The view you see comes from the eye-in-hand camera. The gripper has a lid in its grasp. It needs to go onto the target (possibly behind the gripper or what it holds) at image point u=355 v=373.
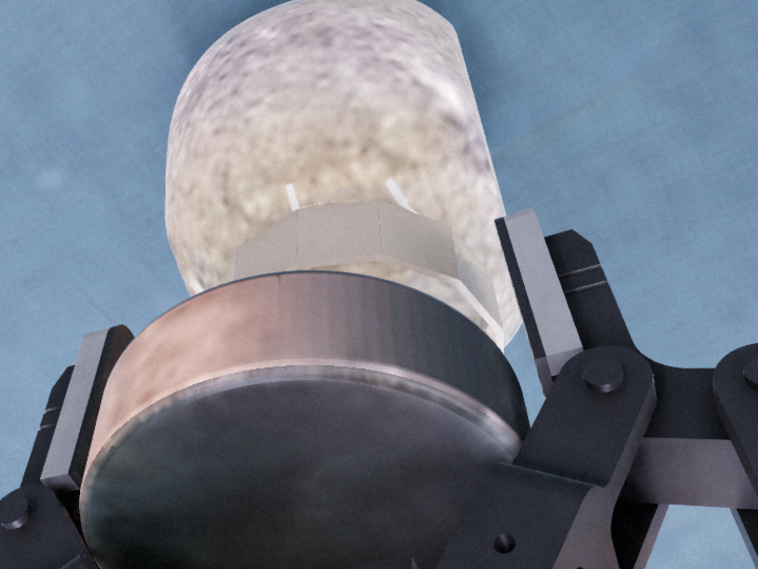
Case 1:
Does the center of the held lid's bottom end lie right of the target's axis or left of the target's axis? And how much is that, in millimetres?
Left, 8 mm
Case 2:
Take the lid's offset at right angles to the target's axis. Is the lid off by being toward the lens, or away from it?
Toward the lens, 19 mm.
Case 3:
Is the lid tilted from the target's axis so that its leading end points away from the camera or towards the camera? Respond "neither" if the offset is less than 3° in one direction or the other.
neither
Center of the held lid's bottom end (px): (312, 431)
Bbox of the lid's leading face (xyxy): [103, 265, 523, 556]
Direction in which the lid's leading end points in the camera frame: [0.02, -0.64, 0.77]
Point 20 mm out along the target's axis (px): (358, 451)
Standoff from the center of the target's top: 33 mm
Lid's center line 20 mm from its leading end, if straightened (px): (311, 537)
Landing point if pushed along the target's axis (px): (313, 297)
